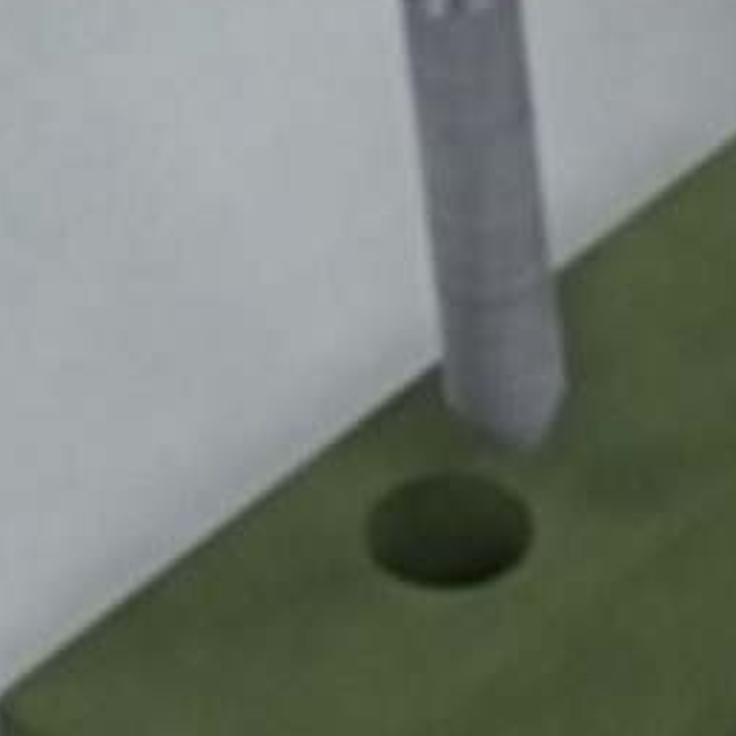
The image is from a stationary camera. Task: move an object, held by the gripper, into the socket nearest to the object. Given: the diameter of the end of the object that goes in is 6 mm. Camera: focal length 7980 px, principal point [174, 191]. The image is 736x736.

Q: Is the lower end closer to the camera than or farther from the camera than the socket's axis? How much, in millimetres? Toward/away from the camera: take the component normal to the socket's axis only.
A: 0.2 mm closer
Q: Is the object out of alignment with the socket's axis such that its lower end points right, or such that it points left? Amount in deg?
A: 4° right
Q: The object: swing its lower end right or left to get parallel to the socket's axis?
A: Left
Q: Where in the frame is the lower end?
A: [510, 436]
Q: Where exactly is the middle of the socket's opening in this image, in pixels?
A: [448, 531]
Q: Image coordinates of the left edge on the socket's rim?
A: [362, 533]
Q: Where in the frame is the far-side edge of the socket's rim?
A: [447, 473]
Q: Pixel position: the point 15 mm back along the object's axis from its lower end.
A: [485, 215]
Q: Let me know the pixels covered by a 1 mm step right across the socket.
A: 19.4
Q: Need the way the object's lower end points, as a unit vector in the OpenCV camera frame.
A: [0.11, 0.75, 0.65]
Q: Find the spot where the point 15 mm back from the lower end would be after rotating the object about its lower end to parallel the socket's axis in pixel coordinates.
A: [505, 213]
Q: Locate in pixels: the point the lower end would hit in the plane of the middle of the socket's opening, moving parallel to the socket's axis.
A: [513, 532]
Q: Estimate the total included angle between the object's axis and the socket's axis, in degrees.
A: 4
